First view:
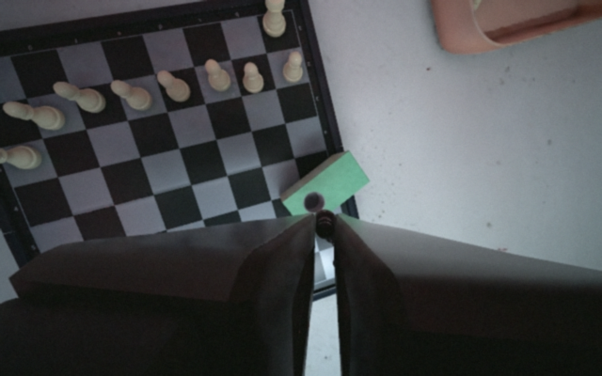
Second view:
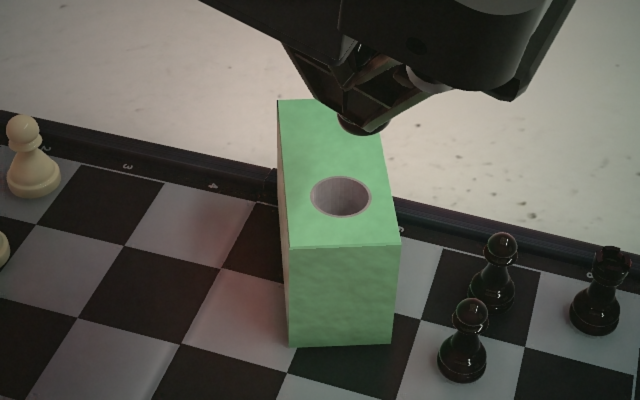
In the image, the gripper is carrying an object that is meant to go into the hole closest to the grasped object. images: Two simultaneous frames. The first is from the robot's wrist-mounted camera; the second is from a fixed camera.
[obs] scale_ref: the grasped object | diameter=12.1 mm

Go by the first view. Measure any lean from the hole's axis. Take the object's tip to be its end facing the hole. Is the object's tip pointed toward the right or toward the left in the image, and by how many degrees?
Toward the right, 15°

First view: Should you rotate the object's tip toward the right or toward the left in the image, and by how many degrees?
Toward the left, 15°

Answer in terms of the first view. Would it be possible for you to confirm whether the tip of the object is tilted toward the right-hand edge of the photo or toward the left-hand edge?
It is tilted toward the right-hand edge.

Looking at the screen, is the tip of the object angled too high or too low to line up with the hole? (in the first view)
Too low

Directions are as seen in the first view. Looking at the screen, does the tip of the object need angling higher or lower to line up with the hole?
Higher

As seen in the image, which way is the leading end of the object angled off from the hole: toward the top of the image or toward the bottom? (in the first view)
bottom

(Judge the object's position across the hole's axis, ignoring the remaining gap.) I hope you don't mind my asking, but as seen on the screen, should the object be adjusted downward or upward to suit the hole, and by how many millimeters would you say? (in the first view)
Upward, 5 mm

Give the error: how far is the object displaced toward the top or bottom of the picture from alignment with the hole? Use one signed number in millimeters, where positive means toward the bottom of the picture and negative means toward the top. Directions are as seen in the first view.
+5 mm

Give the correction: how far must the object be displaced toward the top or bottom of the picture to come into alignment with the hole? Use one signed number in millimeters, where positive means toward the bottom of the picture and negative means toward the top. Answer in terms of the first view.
-5 mm
